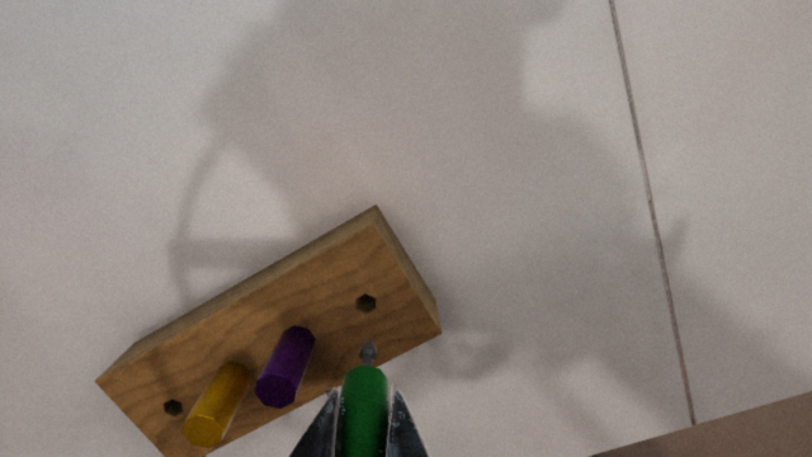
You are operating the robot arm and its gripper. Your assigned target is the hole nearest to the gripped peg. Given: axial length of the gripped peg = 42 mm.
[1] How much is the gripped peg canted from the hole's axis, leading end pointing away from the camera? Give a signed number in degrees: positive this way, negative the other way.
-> -7
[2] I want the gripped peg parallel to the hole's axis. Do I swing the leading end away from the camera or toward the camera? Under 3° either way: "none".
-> away
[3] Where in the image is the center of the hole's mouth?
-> [366, 304]
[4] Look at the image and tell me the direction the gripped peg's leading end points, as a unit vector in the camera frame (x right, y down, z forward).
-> [-0.02, -0.42, 0.91]
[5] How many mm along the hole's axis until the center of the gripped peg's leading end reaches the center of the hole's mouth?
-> 21 mm
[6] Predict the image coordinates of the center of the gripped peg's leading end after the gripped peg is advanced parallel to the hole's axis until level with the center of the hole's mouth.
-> [373, 305]
